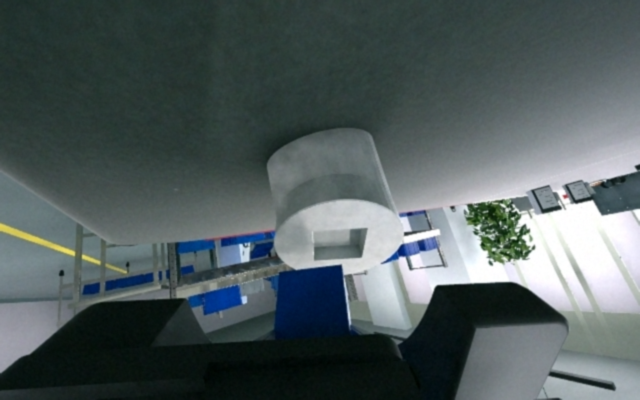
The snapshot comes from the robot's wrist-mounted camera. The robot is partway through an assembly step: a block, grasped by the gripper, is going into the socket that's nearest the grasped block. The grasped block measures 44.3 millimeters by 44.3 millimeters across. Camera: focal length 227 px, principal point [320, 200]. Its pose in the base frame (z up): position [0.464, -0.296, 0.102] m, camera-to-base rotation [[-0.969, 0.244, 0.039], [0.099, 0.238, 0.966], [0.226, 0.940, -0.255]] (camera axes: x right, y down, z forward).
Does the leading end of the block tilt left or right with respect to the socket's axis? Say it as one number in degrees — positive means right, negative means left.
+0.7
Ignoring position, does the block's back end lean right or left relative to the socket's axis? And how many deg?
0.7° left
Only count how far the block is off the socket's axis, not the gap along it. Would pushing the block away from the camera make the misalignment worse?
No
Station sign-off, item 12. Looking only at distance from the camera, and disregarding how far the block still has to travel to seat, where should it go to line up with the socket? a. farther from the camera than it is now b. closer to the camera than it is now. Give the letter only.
a
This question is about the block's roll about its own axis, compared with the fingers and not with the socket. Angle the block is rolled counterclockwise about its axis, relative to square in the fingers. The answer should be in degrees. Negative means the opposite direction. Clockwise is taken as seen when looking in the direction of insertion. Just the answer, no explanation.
+10.2
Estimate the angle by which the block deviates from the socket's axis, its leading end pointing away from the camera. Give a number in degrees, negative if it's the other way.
-0.6
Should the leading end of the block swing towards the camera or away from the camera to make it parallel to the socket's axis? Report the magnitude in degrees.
0.6° away
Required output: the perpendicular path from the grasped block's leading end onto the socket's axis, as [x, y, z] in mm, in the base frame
[-20.8, 4.6, 5.0]
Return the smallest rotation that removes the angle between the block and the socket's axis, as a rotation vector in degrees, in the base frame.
[1, -1, 0]
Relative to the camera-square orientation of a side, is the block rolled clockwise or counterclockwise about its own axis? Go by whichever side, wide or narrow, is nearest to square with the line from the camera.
counterclockwise
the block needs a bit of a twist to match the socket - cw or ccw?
cw
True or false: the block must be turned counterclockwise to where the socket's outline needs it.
False
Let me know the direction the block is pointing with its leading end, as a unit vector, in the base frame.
[-0.10, 0.51, -0.86]
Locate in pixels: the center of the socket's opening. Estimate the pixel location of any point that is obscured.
[339, 245]
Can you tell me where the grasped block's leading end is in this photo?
[315, 281]
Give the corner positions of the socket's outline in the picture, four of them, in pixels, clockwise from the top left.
[312, 231], [367, 227], [361, 257], [314, 260]
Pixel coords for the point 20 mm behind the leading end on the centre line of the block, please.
[316, 309]
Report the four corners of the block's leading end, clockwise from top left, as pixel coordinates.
[278, 271], [341, 264], [346, 290], [293, 296]
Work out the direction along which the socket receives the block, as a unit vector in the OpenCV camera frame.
[-0.05, -0.70, 0.71]
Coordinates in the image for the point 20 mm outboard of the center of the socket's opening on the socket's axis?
[341, 266]
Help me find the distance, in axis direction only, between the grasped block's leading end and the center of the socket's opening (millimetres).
32.9
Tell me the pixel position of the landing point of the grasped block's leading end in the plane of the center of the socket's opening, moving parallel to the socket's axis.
[313, 245]
